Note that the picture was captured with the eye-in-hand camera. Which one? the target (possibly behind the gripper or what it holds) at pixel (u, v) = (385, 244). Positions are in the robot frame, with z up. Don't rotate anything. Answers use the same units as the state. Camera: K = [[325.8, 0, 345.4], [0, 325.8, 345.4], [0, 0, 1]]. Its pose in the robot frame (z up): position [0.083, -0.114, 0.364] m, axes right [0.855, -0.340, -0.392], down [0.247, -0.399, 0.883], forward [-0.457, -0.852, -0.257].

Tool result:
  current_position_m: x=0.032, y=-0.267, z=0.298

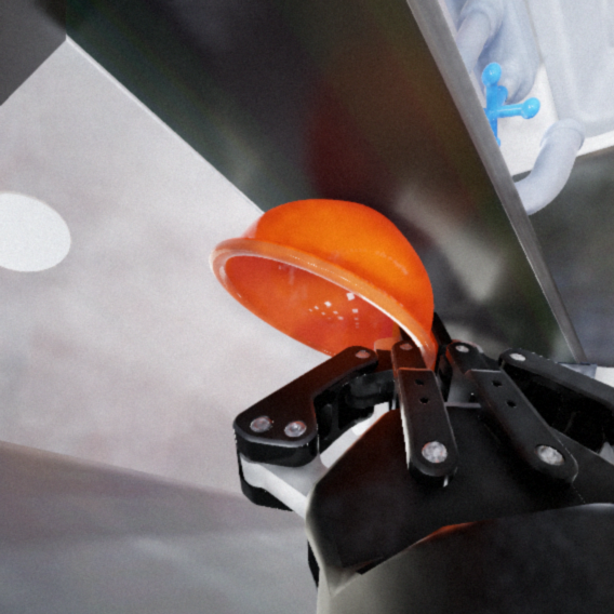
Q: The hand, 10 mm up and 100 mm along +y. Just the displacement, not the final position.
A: x=0.000, y=0.100, z=0.010
